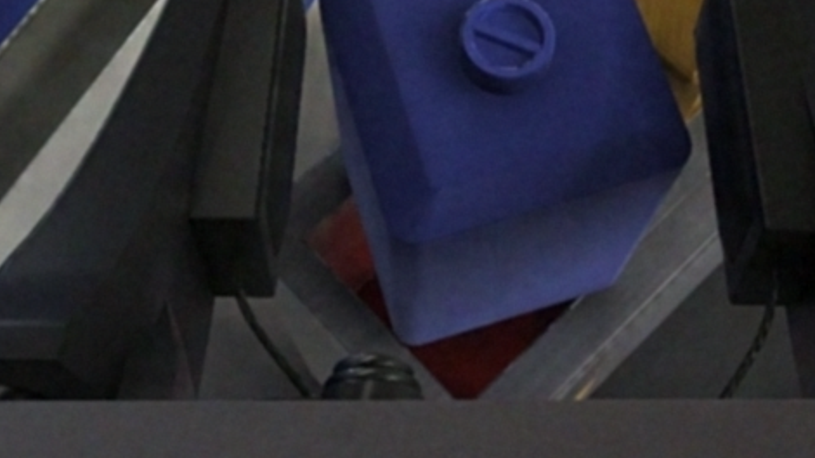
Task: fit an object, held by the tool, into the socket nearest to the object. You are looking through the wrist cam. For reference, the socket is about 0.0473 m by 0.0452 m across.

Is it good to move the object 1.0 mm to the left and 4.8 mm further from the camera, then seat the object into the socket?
No. That move goes the wrong way. Twist the object 26° anticlockwise, as seen from its rear end. Shift the object 1.0 mm to the left and 4.8 mm nearer to the camera. Then guide it straight in.
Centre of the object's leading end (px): [479, 213]
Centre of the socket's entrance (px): [471, 240]
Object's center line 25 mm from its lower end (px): [486, 169]
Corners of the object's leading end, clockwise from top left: [338, 145], [552, 86], [624, 283], [399, 351]
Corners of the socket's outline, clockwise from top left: [302, 239], [477, 85], [638, 241], [463, 410]
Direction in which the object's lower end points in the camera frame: [-0.04, 0.36, 0.93]
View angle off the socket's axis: 16°
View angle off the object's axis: 18°
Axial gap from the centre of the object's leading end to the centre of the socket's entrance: 2.4 mm
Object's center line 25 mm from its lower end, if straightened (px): [484, 170]
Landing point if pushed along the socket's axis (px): [478, 217]
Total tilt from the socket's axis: 1°
